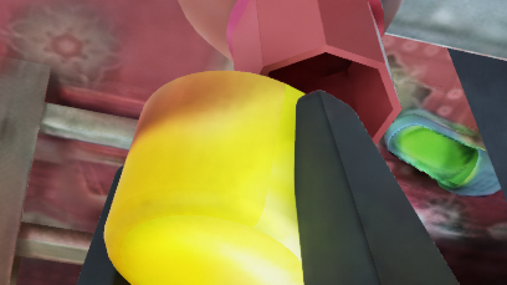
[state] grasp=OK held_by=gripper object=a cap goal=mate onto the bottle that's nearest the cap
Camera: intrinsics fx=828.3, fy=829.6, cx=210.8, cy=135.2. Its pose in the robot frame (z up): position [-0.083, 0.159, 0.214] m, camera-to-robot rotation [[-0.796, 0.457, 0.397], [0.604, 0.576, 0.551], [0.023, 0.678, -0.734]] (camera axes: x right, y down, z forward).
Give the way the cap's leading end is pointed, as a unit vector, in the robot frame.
[-0.24, 0.02, -0.97]
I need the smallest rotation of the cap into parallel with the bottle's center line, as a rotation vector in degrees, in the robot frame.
[-1, -14, 0]
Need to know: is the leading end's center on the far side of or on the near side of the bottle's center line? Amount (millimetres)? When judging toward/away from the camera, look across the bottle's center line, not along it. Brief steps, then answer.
Leading end at (241,134), bottle at (319,111)
Gap along the axis ≈ 7.5 mm
Pushed straight on, it lands at (239,105)
Its miss has a component of 16.5 px to the near side
Scale that way ≈ 4.31 px/mm
Offset = 16.5 / 4.31 = 3.8 mm
=> Near side, 3.8 mm
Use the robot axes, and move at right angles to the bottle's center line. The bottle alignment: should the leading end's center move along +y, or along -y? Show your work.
Move right ≈ 13.7 mm, along [-0.88, 0.48, 0.00]
Move to the far side ≈ 3.8 mm, along [0.48, 0.88, 0.00]
y: 13.7 × 0.48 + 3.8 × 0.88 = 9.9 mm
=> +y
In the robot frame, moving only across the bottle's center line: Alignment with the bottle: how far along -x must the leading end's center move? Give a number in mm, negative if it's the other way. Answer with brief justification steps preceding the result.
Move right ≈ 13.7 mm, along [-0.88, 0.48, 0.00]
Move to the far side ≈ 3.8 mm, along [0.48, 0.88, 0.00]
x: 13.7 × -0.88 + 3.8 × 0.48 = -10.2 mm
=> 10.2
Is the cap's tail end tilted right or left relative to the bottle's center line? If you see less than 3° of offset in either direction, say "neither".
Left
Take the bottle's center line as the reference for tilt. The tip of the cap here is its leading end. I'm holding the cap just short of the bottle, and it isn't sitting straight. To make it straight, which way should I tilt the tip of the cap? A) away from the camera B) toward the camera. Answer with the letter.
A
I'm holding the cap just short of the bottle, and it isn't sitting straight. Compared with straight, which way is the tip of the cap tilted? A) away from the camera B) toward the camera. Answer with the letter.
B
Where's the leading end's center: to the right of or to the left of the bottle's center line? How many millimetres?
Left, 13.7 mm
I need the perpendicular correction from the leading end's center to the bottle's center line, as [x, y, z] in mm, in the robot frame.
[-10.2, 9.9, 0.0]
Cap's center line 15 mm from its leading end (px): (226,207)
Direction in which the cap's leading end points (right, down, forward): [0.18, -0.76, 0.63]
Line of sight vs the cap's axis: 51°
